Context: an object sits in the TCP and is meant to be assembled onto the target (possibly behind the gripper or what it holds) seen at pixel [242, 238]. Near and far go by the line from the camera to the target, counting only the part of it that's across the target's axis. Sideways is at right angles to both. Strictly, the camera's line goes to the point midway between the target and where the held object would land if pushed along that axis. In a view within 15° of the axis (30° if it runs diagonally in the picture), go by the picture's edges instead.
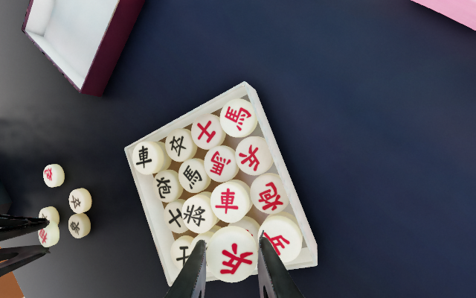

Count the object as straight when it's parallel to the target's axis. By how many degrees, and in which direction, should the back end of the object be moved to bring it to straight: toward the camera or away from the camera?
14°, away from the camera
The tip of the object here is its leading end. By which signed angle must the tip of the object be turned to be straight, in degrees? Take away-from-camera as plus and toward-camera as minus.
-14°
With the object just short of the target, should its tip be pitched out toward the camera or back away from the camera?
Out toward the camera
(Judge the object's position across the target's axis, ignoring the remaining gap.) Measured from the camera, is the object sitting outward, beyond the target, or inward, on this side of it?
Inward
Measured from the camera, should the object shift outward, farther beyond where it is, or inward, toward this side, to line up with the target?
Outward
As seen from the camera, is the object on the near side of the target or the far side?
near
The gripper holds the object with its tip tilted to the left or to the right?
The tip is tilted to the left.
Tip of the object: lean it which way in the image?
Right
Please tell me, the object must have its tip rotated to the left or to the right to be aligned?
To the right.
